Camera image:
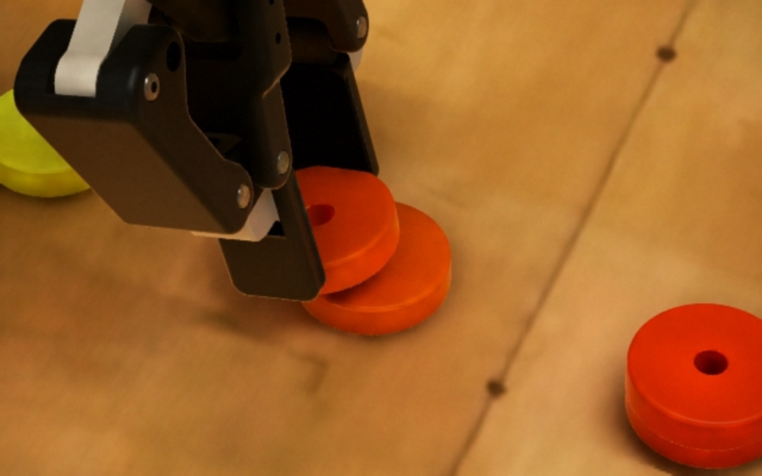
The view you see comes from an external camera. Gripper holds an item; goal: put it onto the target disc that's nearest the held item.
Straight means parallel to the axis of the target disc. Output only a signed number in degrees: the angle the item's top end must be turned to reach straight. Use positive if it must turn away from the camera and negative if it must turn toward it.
-3

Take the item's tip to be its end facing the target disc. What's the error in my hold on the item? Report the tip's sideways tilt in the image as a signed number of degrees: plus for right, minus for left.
8°

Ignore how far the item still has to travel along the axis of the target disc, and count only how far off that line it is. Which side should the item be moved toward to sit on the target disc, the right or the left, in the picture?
right

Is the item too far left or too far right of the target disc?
left

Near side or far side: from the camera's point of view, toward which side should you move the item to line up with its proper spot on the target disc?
Far side

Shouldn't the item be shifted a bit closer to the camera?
No

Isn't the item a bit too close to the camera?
Yes
